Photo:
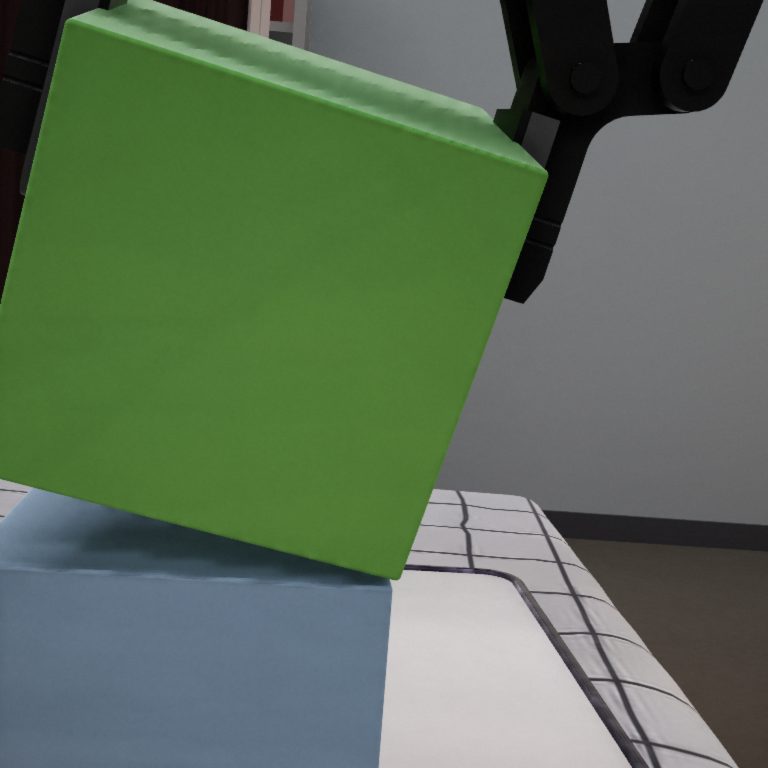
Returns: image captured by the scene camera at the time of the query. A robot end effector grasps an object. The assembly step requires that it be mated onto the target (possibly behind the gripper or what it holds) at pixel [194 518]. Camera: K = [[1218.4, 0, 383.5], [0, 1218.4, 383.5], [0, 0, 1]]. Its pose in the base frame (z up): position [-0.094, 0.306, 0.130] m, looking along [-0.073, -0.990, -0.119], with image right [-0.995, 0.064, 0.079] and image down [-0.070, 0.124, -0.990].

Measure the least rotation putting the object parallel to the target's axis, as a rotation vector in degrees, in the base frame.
[13, 13, 0]
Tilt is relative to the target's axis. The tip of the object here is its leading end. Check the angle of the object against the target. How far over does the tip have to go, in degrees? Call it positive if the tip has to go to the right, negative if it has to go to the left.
+12°
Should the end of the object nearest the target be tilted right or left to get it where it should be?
right
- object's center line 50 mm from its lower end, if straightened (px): [220, 172]
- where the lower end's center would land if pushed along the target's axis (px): [198, 523]
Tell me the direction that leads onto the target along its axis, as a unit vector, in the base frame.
[0.00, 0.00, -1.00]
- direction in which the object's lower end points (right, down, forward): [-0.31, 0.90, 0.31]
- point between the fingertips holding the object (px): [260, 257]
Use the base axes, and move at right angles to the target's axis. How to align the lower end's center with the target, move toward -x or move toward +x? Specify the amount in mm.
+x, 1.0 mm
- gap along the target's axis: 15.0 mm
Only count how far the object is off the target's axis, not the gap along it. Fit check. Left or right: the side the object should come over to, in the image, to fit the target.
Left
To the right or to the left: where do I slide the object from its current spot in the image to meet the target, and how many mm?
To the left, 0.8 mm
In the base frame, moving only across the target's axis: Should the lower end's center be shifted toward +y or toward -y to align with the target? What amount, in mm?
-y, 3.4 mm
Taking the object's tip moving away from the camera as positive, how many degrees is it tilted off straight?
14°
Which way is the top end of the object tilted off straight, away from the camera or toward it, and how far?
Toward the camera, 14 degrees
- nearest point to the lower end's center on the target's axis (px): [199, 441]
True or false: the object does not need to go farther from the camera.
False
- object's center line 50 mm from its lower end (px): [279, 189]
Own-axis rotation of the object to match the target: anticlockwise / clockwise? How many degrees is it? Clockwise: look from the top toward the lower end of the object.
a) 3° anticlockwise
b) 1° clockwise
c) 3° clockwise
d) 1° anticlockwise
c
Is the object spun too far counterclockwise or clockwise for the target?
Counterclockwise
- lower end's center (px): [203, 444]
